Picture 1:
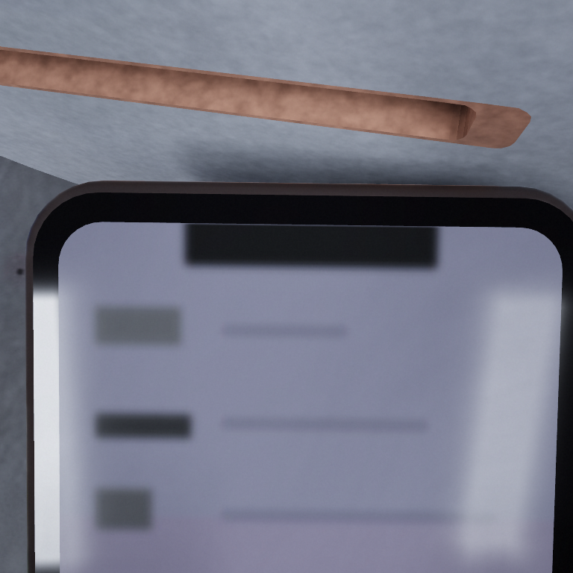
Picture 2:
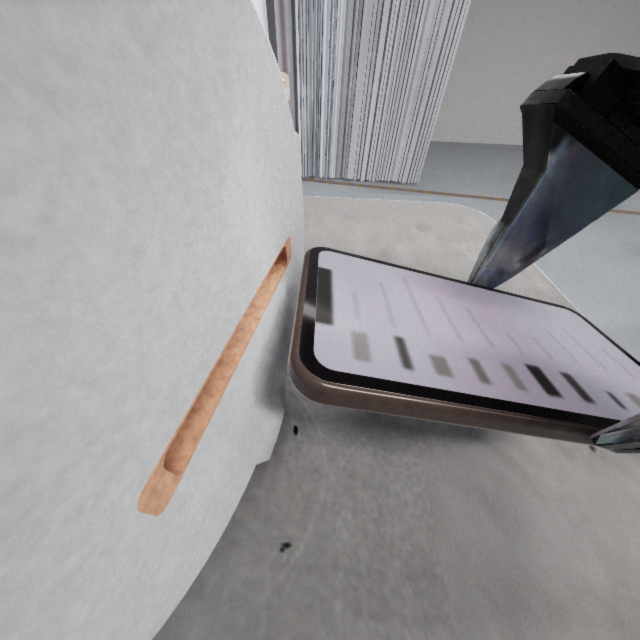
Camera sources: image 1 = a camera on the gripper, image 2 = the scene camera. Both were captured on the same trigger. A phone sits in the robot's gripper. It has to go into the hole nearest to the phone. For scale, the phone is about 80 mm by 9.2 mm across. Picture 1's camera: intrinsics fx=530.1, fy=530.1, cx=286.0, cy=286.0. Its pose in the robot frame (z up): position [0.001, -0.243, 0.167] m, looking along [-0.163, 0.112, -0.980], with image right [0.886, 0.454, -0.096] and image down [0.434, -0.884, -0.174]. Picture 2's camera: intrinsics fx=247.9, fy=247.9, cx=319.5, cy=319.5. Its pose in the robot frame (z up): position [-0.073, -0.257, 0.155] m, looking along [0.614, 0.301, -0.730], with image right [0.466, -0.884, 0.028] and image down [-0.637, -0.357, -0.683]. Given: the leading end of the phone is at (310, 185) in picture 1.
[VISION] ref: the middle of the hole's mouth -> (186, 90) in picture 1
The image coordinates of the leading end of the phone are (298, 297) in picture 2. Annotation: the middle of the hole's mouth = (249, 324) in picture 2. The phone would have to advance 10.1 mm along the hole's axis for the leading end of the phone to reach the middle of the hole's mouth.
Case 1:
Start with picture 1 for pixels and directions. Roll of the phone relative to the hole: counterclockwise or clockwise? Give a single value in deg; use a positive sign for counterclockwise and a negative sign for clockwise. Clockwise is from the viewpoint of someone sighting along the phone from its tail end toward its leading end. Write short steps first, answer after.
Across its leading end, its midline runs from (72, 182) to (547, 188)
Matched to the hole, that would run from (85, 186) to (560, 184)
So it's rolled about 7° clockwise
So: -7
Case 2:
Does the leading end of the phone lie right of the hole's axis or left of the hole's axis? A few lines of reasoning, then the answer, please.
Leading end at (310, 185), hole at (186, 90)
Gap along the axis ≈ 10.1 mm
Pushed straight in, it lands at (322, 121)
Its miss has a component of 139.6 px right
Scale that way ≈ 6.89 px/mm
Offset = 139.6 / 6.89 = 20.3 mm
So: Right
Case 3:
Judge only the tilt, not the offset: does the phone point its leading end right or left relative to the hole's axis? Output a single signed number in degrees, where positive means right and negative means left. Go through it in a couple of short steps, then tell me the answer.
Leading end at (310, 185)
50 mm back along its center line: (305, 523)
If it were straight, that would be at (243, 546)
The difference has a component of 68.6 px right
At about 7.05 px/mm, that's 68.6 / 7.05 = 9.7 mm
Its tail end leans asin(9.7 / 50) = 11° that way, so its leading end points left
So: -11
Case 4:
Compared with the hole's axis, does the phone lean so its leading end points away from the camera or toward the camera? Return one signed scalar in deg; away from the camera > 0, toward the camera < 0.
-10
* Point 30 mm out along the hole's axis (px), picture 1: (140, 291)
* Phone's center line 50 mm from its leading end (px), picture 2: (421, 323)
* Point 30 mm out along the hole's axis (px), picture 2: (345, 340)
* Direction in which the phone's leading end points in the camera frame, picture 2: [-0.97, -0.20, -0.14]
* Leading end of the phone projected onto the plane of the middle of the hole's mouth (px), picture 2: (271, 293)
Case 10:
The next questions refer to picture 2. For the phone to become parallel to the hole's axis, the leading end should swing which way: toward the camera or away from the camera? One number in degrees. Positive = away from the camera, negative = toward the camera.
15
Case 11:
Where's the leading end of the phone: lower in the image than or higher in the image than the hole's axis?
Higher
